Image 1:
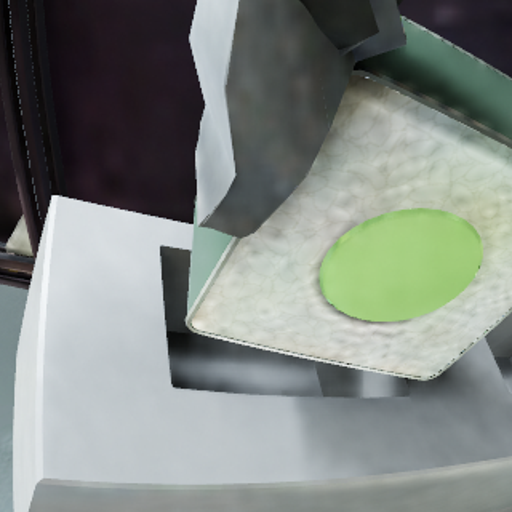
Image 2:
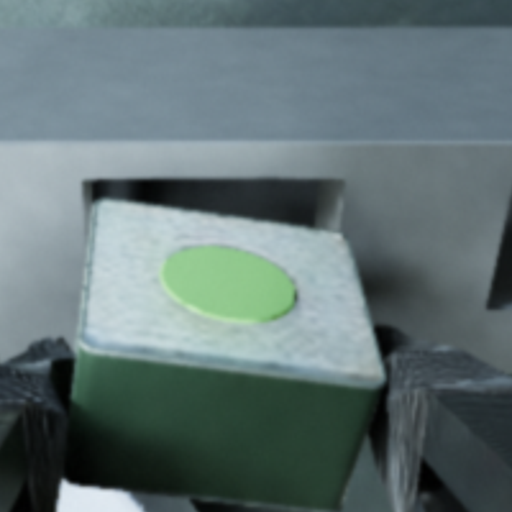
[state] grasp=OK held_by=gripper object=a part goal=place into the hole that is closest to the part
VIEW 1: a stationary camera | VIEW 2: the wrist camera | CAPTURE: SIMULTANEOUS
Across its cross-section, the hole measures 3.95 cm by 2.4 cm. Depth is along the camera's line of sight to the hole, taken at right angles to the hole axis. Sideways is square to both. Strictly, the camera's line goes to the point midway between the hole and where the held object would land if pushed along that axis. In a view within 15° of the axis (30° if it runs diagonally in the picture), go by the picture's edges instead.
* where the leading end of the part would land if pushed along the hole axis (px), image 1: [285, 327]
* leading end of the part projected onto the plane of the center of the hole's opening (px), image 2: [206, 250]
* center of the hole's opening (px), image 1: [289, 326]
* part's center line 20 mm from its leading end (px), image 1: [389, 200]
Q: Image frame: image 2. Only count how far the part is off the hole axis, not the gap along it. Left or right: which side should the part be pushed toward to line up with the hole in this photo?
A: right
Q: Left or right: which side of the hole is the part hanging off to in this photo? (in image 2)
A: left
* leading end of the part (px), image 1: [311, 297]
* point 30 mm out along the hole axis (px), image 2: [221, 361]
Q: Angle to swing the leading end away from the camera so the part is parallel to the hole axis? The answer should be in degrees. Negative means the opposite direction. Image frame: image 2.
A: -0.8
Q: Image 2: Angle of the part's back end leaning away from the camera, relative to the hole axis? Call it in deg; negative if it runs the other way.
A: -0.8
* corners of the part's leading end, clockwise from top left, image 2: [95, 195], [347, 231], [312, 350], [78, 320]
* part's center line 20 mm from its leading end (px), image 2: [213, 353]
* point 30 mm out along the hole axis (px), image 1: [404, 189]
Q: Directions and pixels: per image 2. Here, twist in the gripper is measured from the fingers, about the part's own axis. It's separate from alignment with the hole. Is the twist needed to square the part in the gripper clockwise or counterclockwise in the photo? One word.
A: counterclockwise
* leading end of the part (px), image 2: [209, 277]
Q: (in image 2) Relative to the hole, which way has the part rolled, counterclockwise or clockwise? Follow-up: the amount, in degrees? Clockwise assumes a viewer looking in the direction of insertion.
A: 8.8° clockwise
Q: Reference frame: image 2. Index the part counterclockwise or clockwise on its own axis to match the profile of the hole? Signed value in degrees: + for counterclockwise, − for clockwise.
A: 8.8
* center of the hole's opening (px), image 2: [211, 247]
